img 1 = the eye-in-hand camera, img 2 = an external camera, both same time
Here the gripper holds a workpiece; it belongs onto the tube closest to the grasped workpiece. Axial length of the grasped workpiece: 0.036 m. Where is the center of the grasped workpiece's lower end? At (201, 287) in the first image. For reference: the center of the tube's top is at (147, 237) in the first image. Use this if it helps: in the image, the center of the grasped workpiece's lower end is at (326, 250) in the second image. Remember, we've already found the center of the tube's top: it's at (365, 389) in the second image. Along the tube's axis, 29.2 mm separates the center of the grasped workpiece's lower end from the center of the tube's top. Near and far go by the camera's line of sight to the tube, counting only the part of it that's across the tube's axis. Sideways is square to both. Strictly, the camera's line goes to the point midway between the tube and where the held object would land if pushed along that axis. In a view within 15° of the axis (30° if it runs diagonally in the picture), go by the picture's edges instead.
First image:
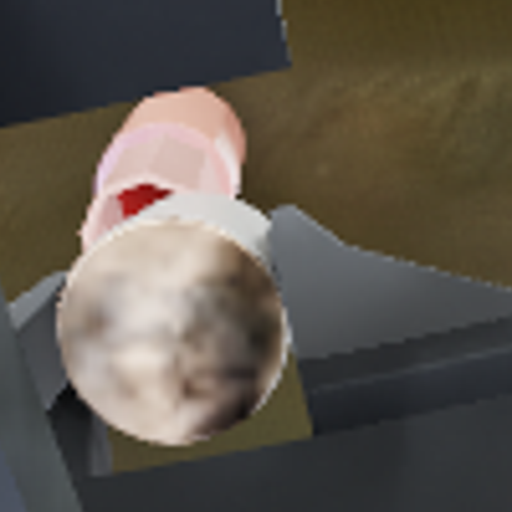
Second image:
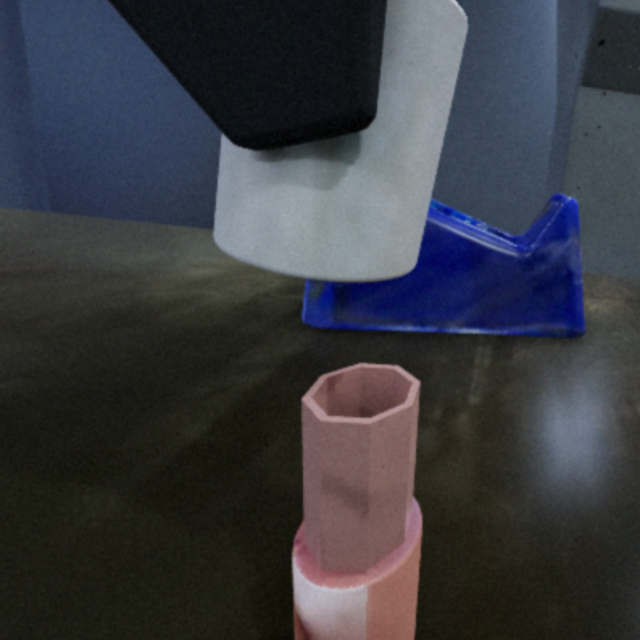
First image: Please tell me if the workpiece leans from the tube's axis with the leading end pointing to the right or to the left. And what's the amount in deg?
4 deg right

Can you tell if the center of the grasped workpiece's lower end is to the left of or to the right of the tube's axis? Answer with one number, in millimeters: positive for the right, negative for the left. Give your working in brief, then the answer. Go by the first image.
Leading end at (201, 287), tube at (147, 237)
Gap along the axis ≈ 29.2 mm
Pushed straight on, it lands at (213, 234)
Its miss has a component of 62.3 px to the right
Scale that way ≈ 6.48 px/mm
Offset = 62.3 / 6.48 = 9.6 mm
Answer: +9.6

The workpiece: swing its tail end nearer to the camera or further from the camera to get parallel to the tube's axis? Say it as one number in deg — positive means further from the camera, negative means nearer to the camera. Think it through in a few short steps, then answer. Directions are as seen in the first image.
If it were straight, the workpiece would be seen about 17° from end-on
It's seen about 10° from end-on
Its tail end leans 17 - 10 = 7° nearer to the camera, so its leading end points further from the camera
Answer: +7

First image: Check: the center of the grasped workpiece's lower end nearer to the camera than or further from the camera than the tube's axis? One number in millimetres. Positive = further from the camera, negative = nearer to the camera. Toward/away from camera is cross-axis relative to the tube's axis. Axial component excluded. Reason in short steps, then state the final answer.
The first image: leading end at (201, 287), tube at (147, 237)
The second image: leading end at (326, 250), tube at (365, 389)
Let g be the gap along the axis, d the offset away from the first image's camera, and s the offset to the right in the first image
s ≈ 9.6 mm
In the first image it looks 3.7 mm out along the axis: 0.27 g + 0.96 d - 0.08 s = 3.7
In the second image it looks 20.2 mm out along the axis: 0.85 g + 0.43 d - 0.31 s = 20.2
Solving: g = 29.0 mm, d = -3.5 mm
Answer: -3.5

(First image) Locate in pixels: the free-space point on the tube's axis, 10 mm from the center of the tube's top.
(140, 253)

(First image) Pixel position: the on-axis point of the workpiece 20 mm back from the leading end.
(185, 310)

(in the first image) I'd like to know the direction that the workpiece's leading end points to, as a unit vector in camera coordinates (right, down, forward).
[0.05, 0.07, 1.00]

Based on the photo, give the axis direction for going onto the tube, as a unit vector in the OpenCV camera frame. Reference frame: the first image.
[0.01, -0.08, 1.00]

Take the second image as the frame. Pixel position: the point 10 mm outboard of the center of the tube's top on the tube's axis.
(366, 341)

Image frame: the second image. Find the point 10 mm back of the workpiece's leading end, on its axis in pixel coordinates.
(336, 183)

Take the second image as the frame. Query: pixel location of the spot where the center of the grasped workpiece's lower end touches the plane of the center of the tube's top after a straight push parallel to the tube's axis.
(326, 421)

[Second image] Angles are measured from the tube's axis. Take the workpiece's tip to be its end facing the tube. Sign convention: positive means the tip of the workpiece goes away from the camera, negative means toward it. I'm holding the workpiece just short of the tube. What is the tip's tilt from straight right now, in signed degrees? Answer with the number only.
4

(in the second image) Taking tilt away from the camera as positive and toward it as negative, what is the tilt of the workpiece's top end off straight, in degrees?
-4°

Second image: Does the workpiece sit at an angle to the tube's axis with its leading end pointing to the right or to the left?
left

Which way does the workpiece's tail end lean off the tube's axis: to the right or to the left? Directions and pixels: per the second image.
right
